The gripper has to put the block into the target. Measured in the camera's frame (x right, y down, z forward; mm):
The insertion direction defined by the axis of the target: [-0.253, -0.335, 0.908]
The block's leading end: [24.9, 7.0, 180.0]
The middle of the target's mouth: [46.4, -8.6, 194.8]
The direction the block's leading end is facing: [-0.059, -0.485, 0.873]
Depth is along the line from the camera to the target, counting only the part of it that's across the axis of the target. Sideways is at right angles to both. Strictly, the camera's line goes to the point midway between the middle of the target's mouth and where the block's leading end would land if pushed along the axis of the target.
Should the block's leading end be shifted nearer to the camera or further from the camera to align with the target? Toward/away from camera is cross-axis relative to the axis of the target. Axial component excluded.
further
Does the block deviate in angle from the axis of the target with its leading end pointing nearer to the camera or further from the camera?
further
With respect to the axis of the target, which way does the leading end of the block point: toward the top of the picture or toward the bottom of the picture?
up
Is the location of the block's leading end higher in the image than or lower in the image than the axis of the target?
lower
